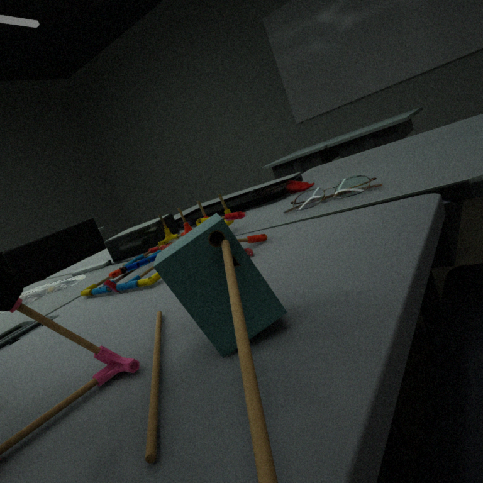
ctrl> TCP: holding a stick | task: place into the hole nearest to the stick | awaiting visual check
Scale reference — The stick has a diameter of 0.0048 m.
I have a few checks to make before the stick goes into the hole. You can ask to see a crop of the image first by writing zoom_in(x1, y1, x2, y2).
zoom_in(170, 190, 270, 290)
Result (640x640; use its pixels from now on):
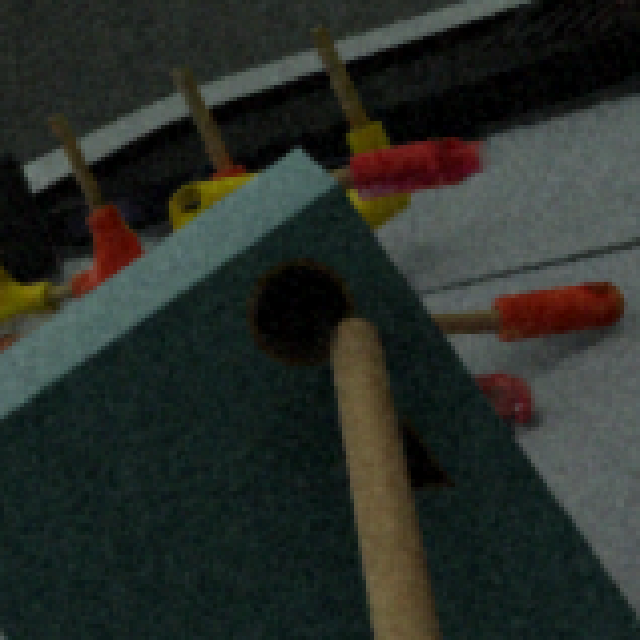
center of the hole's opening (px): (301, 313)
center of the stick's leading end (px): (354, 339)
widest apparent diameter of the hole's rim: 95 px
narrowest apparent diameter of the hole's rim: 92 px
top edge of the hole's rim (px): (300, 265)
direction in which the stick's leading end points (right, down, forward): [-0.12, -0.42, 0.90]

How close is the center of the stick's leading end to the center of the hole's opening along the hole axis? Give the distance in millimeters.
Unclear when looking along the axis: roughly 0 to 13 mm. A look from the side would help.
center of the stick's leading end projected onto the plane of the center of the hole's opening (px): (353, 338)

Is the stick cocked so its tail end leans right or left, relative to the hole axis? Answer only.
left

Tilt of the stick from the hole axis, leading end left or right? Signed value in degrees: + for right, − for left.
2

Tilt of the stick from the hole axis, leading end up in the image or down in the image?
up

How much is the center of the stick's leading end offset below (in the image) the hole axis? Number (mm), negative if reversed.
3

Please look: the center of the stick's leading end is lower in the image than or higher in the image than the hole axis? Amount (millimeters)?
lower, 3 mm

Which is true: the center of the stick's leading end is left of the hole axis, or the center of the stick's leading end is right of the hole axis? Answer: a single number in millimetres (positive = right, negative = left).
5

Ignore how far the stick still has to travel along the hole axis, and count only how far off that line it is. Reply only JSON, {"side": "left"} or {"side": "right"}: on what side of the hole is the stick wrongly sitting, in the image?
{"side": "right"}
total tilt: 16 degrees
